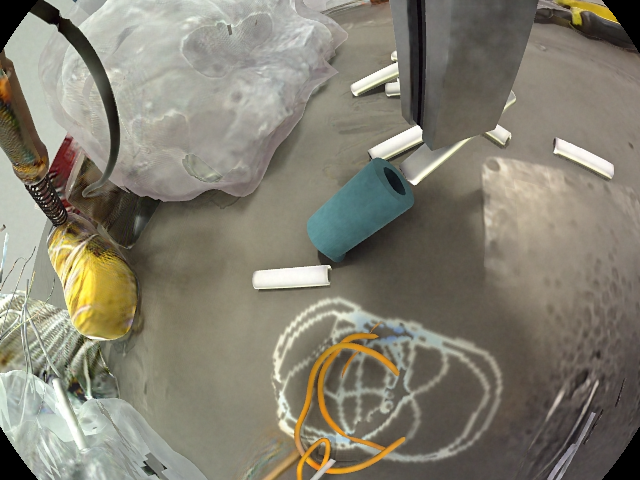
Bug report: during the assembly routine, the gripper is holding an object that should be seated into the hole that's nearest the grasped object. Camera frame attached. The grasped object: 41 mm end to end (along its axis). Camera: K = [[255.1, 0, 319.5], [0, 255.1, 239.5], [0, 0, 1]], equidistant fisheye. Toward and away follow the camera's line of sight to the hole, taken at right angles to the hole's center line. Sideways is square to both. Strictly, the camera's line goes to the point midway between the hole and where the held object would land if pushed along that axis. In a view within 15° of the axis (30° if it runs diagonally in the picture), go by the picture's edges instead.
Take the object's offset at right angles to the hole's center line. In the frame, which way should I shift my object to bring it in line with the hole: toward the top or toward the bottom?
top
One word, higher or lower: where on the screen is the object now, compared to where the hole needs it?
lower
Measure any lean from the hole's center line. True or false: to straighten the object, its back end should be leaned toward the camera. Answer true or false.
true
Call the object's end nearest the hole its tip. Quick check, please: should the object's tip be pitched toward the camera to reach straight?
No
